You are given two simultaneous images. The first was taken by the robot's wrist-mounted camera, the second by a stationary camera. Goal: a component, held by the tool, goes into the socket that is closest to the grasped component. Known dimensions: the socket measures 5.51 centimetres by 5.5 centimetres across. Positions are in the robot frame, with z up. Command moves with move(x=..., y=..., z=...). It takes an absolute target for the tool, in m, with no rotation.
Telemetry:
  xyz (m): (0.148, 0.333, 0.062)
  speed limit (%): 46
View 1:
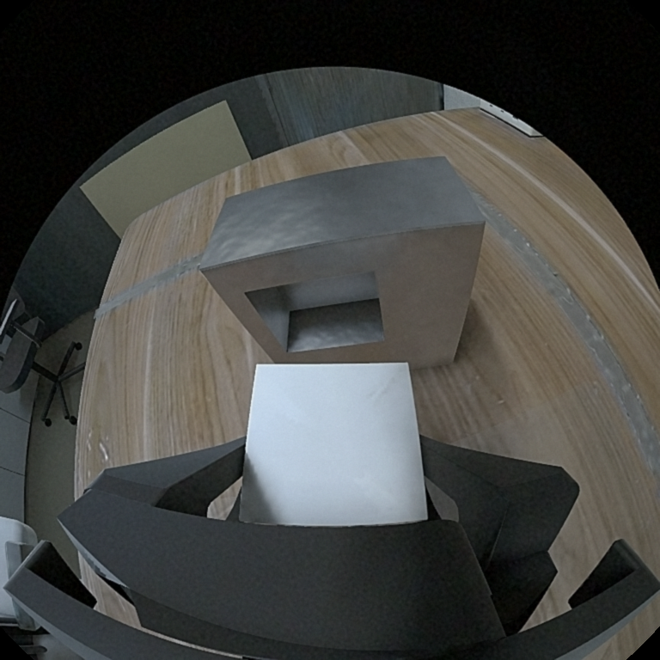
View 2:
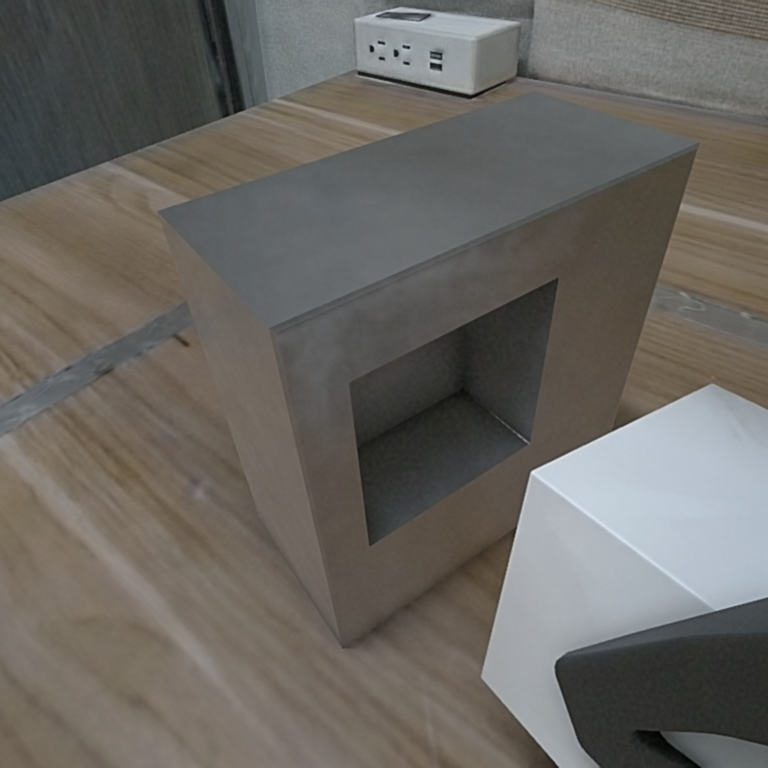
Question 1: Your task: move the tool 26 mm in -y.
move(x=0.148, y=0.307, z=0.062)
